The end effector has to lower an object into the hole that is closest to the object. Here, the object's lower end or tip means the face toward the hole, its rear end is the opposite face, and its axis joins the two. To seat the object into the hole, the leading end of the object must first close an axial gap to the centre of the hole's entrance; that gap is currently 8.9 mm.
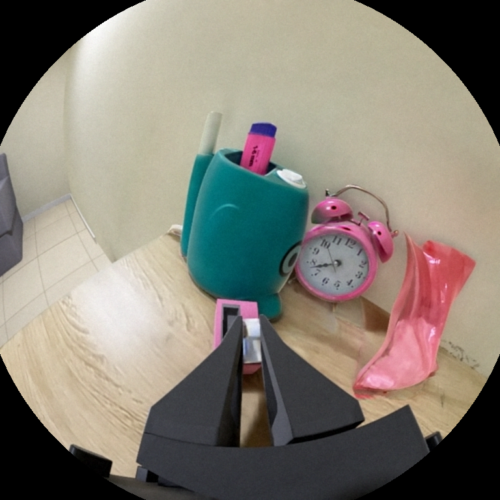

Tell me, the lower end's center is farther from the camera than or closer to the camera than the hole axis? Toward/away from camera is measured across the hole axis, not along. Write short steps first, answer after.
Lower end at [250, 342], hole at [231, 323]
Gap along the axis ≈ 8.9 mm
Pushed straight in, it lands at [247, 347]
Its miss has a component of 14.8 px closer to the camera
Scale that way ≈ 1.33 px/mm
Offset = 14.8 / 1.33 = 11.1 mm
Answer: closer

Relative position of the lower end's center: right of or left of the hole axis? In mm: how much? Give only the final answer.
16.1 mm right

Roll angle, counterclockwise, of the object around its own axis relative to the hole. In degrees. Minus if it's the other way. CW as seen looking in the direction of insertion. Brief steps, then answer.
Across its lower end, its midline runs from [242, 342] to [258, 341]
Matched to the hole, that would run from [242, 342] to [258, 342]
So it's rolled about 2° counterclockwise
Answer: +2

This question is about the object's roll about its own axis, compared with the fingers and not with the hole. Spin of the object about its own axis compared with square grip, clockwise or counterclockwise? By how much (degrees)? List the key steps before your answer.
Across its lower end, its midline runs from [242, 342] to [258, 341]
Square in the fingers, that would run from [242, 342] to [258, 342]
So it's rolled about 2° counterclockwise
Answer: 2° counterclockwise
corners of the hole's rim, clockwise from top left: [223, 306], [238, 308], [239, 342], [222, 341]
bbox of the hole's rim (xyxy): [222, 306, 239, 342]
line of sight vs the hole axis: 28°
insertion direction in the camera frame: [-0.22, 0.75, 0.62]
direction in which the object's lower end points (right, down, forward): [-0.14, 0.63, 0.76]
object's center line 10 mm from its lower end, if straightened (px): [254, 335]
